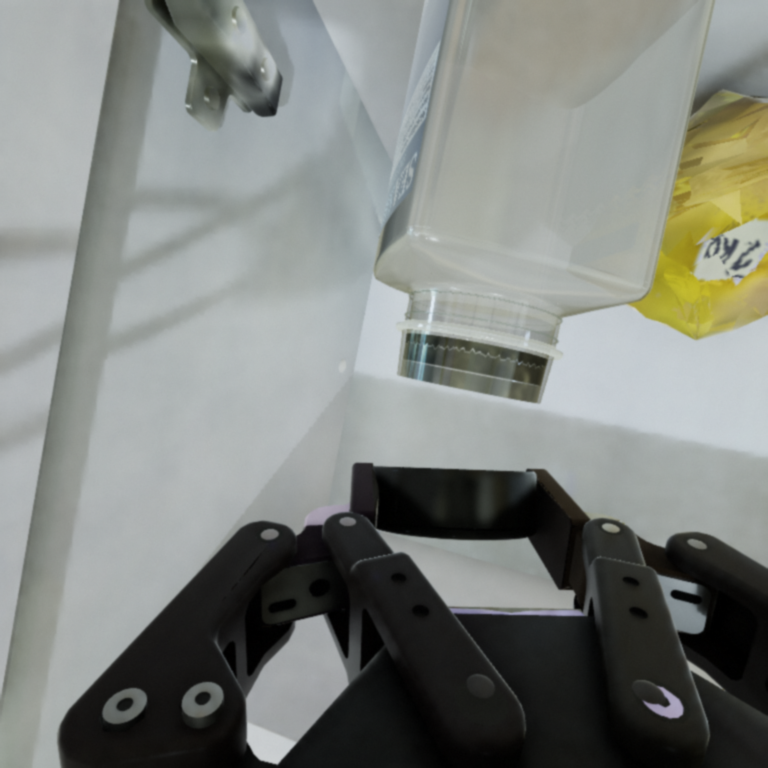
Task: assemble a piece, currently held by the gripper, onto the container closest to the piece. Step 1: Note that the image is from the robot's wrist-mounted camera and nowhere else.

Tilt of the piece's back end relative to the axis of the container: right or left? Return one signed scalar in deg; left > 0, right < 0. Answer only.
-11

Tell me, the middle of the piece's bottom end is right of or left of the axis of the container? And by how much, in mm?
Right, 0.2 mm

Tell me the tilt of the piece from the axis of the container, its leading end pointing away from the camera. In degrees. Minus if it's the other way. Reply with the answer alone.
11

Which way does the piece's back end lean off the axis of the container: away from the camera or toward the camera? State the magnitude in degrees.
Toward, 11°
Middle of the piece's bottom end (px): [451, 468]
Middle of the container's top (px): [466, 388]
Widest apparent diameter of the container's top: 146 px
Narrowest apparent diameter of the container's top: 3 px
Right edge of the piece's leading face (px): [535, 471]
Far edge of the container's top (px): [467, 387]
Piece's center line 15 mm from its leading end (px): [450, 514]
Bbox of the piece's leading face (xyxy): [370, 465, 536, 471]
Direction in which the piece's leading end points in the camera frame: [0.04, -0.98, 0.17]
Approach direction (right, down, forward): [0.19, -0.98, -0.04]
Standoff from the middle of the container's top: 27.5 mm
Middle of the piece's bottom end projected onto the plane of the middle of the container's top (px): [467, 389]
